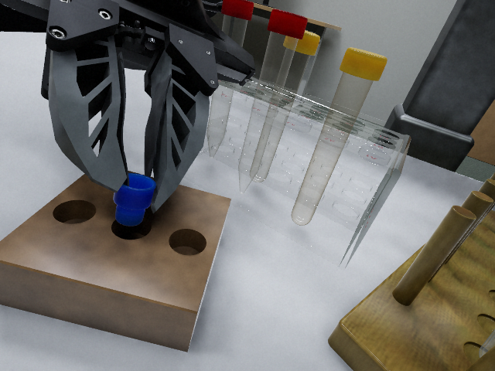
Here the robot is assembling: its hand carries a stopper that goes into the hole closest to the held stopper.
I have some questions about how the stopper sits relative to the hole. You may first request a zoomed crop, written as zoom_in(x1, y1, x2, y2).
zoom_in(70, 160, 180, 270)
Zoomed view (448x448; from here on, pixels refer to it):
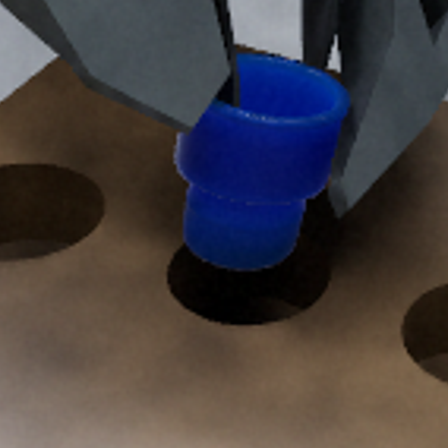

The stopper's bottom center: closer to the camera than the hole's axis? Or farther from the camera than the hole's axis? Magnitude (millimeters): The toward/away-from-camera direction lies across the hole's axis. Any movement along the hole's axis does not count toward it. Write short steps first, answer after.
Bottom at (237, 245), hole at (250, 271)
Gap along the axis ≈ 4.6 mm
Pushed straight in, it lands at (236, 277)
Its miss has a component of 5.8 px closer to the camera
Scale that way ≈ 6.03 px/mm
Offset = 5.8 / 6.03 = 1.0 mm
Answer: 1.0 mm closer

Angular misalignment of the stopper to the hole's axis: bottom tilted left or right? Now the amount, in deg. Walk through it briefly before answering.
Bottom at (237, 245)
10 mm back along its center line: (253, 166)
If it were straight, that would be at (241, 173)
The difference has a component of 12.2 px right
At about 10.11 px/mm, that's 12.2 / 10.11 = 1.2 mm
Its upper end leans asin(1.2 / 10) = 7° that way, so its bottom points left
Answer: 7° left

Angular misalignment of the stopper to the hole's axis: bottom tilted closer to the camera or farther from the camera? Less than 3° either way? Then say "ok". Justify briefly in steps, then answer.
If it were straight, the stopper would be seen about 49° from end-on
It's seen about 58° from end-on
Its upper end leans 58 - 49 = 9° farther from the camera, so its bottom points closer to the camera
Answer: closer

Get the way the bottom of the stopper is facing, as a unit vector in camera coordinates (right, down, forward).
[-0.30, 0.89, 0.34]

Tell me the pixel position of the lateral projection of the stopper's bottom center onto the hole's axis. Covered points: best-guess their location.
(252, 240)

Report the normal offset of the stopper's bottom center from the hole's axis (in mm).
1.7

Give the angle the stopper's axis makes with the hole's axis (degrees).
11
